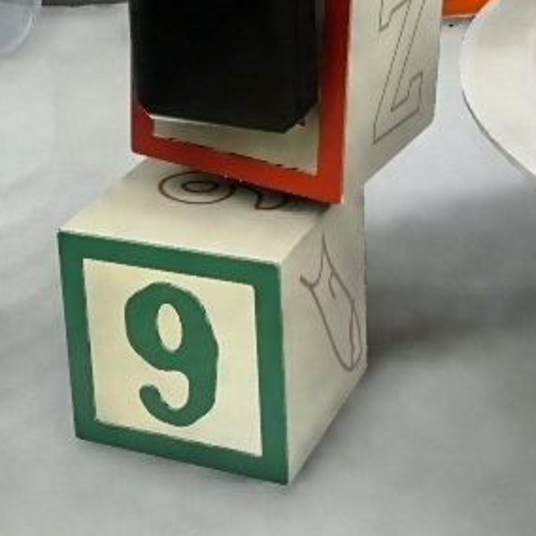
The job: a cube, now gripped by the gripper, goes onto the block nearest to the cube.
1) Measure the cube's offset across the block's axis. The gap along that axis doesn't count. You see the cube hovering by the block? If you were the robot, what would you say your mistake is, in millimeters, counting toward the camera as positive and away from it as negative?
-8.7 mm

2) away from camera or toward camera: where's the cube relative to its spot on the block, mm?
away from camera, 8.7 mm

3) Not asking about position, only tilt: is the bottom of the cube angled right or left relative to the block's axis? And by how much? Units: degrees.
4 deg left

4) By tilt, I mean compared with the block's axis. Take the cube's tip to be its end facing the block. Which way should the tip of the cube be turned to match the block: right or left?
Right

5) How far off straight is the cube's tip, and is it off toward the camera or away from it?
2°, away from the camera

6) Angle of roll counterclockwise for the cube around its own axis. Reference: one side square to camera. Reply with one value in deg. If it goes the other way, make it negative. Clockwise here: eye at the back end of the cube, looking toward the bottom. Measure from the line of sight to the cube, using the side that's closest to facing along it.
-26

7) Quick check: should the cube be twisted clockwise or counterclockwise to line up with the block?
counterclockwise

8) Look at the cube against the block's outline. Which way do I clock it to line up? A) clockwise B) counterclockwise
B
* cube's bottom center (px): (286, 137)
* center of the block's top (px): (214, 197)
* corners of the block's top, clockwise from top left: (53, 229), (161, 142), (365, 166), (280, 264)
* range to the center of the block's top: 18.8 cm
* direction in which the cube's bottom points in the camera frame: [0.00, 0.94, 0.34]
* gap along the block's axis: 4.3 mm
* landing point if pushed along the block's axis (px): (287, 168)
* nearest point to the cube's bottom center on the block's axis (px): (212, 165)
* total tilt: 5 deg
